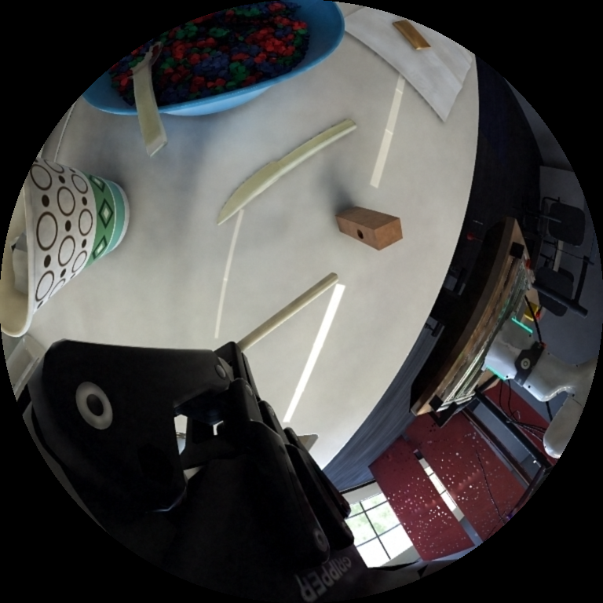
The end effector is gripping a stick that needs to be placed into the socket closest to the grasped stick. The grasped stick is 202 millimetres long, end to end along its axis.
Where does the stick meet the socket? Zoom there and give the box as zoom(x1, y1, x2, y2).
zoom(300, 200, 440, 340)
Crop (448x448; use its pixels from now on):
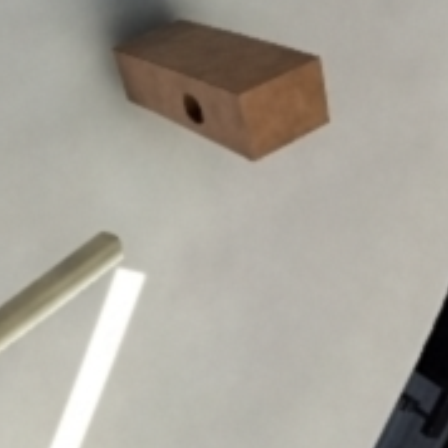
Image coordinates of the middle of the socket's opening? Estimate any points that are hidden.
[192, 108]
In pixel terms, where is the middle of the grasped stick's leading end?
[113, 243]
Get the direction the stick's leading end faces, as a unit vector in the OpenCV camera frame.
[0.75, -0.57, 0.32]
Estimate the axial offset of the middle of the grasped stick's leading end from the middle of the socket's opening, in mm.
32.3 mm
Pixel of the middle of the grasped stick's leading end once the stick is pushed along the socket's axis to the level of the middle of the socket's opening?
[235, 177]
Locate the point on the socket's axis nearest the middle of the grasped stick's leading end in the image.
[70, 169]
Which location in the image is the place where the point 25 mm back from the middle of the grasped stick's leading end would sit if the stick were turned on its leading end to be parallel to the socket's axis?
[9, 300]
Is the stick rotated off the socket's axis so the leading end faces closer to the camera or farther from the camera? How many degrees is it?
farther, 16°
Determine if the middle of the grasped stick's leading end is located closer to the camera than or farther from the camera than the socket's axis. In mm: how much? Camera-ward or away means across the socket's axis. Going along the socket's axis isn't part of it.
closer, 2.9 mm
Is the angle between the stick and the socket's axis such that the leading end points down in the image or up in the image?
up
